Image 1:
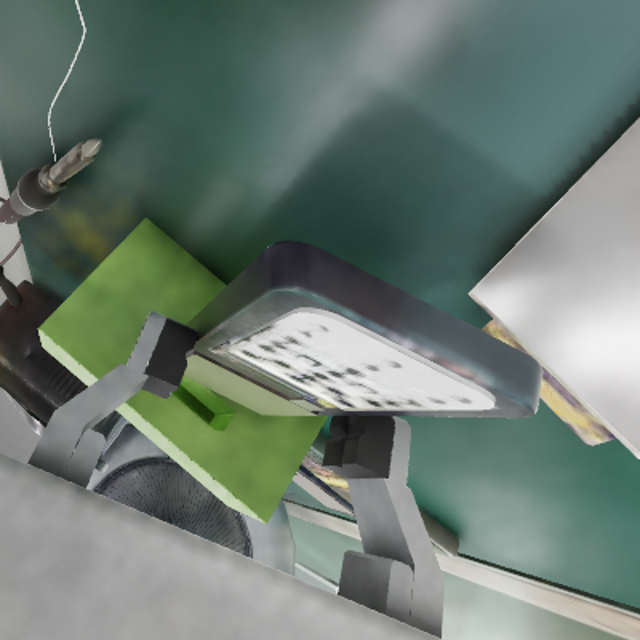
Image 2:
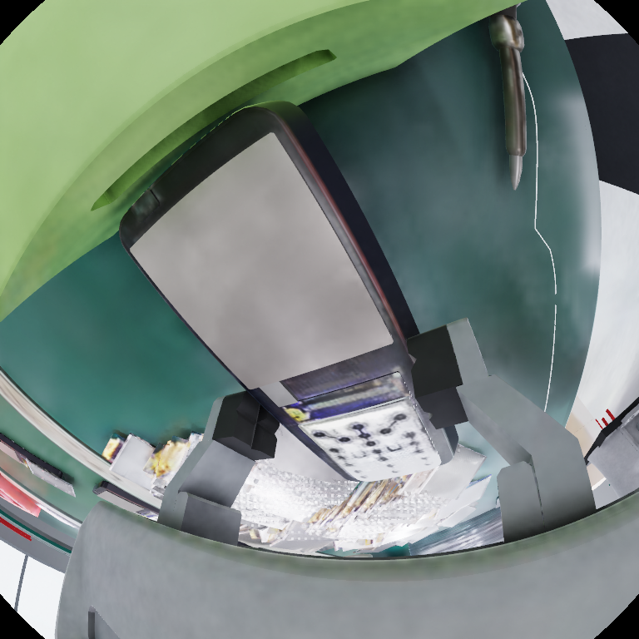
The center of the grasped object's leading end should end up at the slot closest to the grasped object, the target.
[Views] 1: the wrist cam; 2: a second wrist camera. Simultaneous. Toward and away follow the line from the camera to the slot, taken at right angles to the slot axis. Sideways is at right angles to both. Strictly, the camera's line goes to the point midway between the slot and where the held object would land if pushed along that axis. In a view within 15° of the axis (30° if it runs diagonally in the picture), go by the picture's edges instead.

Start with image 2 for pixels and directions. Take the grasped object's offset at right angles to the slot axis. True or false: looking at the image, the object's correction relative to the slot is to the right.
True
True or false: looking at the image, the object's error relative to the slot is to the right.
False
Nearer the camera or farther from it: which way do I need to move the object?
Nearer the camera.
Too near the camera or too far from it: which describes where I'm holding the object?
Too far from it.
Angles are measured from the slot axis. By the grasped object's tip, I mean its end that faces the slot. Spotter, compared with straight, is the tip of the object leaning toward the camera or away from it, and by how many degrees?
Away from the camera, 3.7°
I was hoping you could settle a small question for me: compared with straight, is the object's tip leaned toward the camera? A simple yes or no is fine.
No
